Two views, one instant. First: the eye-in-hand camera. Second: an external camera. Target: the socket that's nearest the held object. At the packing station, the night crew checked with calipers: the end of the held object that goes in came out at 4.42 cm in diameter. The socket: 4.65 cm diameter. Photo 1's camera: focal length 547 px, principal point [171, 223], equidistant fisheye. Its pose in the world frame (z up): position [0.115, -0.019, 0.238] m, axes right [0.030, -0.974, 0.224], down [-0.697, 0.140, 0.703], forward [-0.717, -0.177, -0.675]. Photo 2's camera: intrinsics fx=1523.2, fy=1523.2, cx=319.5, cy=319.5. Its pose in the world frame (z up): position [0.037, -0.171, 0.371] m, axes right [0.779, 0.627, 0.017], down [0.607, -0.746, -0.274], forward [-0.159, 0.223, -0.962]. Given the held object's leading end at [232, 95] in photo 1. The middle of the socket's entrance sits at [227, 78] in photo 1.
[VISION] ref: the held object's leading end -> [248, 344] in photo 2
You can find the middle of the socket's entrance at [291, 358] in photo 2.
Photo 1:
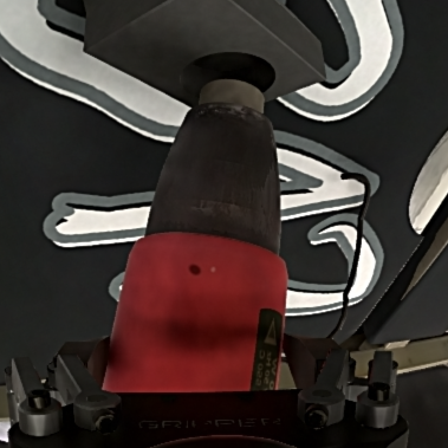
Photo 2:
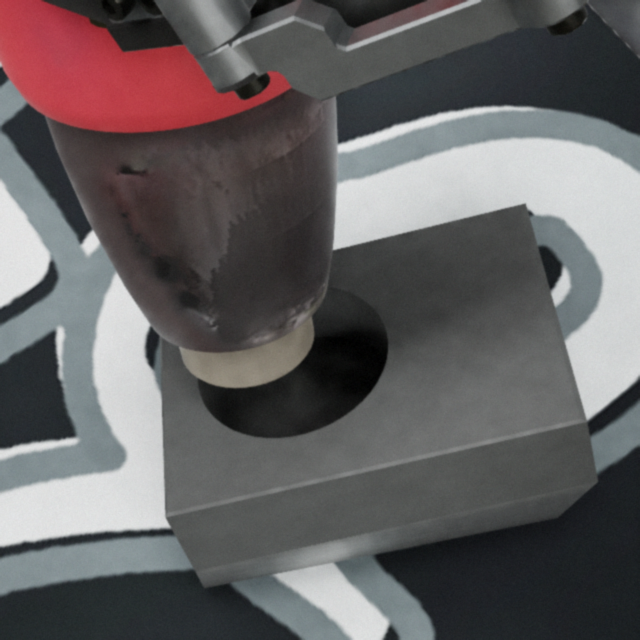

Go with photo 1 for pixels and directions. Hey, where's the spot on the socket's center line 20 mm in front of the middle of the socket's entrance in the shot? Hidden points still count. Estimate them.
[230, 115]
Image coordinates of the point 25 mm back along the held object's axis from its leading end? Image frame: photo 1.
[226, 140]
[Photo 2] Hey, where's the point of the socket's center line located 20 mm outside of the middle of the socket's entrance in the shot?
[269, 303]
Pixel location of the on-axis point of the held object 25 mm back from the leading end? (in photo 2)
[229, 261]
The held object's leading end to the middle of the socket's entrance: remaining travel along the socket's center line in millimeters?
3.7 mm
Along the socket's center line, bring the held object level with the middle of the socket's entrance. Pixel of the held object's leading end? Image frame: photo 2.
[252, 354]
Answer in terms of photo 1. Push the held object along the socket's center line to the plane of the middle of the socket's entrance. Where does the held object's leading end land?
[232, 89]
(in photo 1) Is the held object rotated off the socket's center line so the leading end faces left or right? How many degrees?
10° right
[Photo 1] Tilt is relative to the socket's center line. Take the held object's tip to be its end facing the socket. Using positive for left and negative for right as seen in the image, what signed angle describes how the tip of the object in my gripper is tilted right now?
-10°
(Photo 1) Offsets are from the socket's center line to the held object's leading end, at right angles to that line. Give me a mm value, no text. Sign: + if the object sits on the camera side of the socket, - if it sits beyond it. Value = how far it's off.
-10.2
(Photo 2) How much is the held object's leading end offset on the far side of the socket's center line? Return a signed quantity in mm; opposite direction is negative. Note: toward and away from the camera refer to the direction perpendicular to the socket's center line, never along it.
6.3
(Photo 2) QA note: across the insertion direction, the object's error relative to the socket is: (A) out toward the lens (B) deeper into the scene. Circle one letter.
B
